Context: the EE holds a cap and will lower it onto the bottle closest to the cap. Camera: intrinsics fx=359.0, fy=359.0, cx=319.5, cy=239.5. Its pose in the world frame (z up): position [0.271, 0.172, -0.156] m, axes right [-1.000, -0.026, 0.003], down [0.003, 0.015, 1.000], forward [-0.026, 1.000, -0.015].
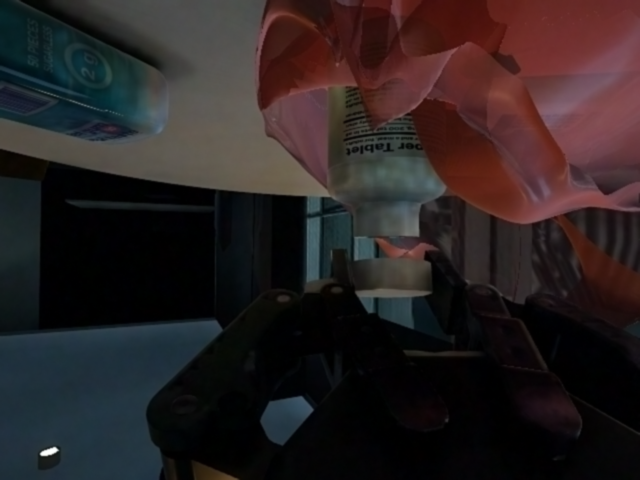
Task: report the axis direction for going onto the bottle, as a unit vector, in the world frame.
[0.00, 0.00, -1.00]
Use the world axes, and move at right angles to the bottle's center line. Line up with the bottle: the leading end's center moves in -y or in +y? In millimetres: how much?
Hard to tell from this view: somewhere between 1.0 mm -y and 9.0 mm +y. I'd look again from closer, or from another side.
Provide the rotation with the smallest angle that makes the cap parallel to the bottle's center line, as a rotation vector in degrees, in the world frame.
[-13, -1, 0]
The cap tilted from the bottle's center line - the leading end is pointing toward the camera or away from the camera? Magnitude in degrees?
13° away
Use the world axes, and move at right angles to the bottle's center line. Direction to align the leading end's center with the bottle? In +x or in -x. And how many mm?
1.3 mm -x
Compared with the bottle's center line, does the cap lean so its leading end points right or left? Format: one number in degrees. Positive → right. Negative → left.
-1
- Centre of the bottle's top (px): [385, 237]
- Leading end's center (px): [386, 265]
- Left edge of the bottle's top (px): [353, 237]
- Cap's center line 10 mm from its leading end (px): [387, 287]
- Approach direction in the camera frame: [0.00, -1.00, 0.01]
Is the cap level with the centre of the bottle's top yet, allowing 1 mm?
No
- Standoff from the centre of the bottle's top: 13.3 mm
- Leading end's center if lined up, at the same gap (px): [385, 264]
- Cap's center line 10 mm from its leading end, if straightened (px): [386, 287]
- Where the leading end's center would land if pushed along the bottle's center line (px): [386, 236]
